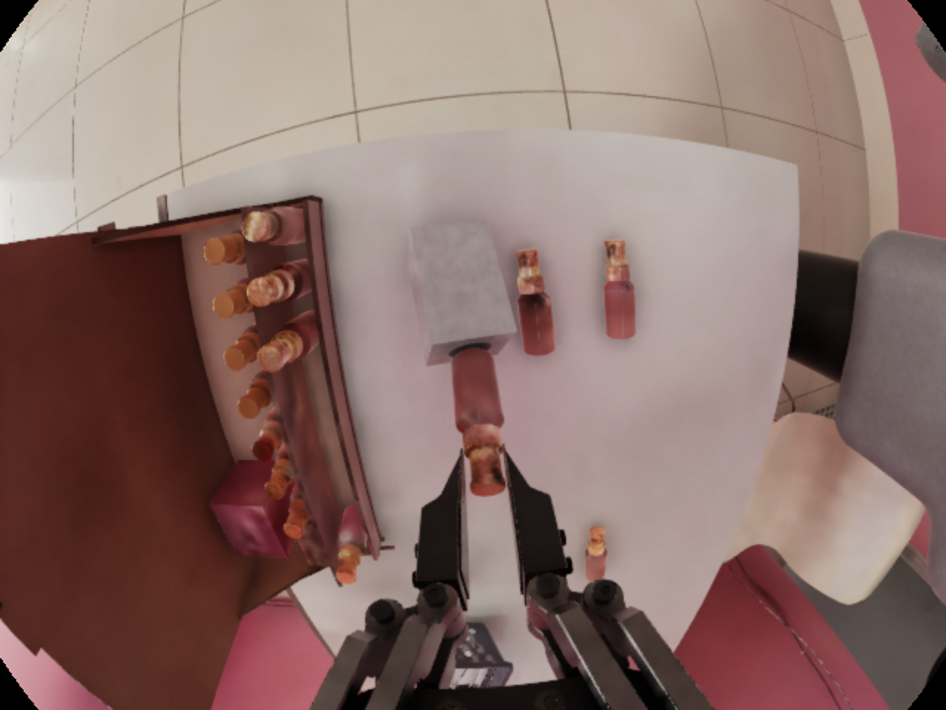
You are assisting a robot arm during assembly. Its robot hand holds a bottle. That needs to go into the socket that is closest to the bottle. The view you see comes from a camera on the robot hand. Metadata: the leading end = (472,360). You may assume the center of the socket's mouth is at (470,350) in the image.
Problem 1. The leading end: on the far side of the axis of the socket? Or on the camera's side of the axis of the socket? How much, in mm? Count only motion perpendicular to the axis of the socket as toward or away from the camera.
Can't tell exactly from this view: probably between 10.0 mm to the camera's side and 1.0 mm to the far side. A closer look or another angle would help.

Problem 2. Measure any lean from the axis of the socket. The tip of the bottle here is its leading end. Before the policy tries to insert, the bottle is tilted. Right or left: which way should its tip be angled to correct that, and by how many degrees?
Left, 4.1 degrees

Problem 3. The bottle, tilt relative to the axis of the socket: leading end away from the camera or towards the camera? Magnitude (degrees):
26.7 degrees away

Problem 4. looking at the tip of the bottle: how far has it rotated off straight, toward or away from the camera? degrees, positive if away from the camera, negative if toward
+26.7°

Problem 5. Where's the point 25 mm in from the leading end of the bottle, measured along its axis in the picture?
(478,408)

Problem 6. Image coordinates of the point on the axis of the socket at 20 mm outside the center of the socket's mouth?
(479,393)

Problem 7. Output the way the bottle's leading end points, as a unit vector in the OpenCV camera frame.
[-0.10, -0.75, 0.65]

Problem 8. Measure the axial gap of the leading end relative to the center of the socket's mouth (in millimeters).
5.9

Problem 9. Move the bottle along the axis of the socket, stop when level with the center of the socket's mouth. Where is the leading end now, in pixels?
(469,347)
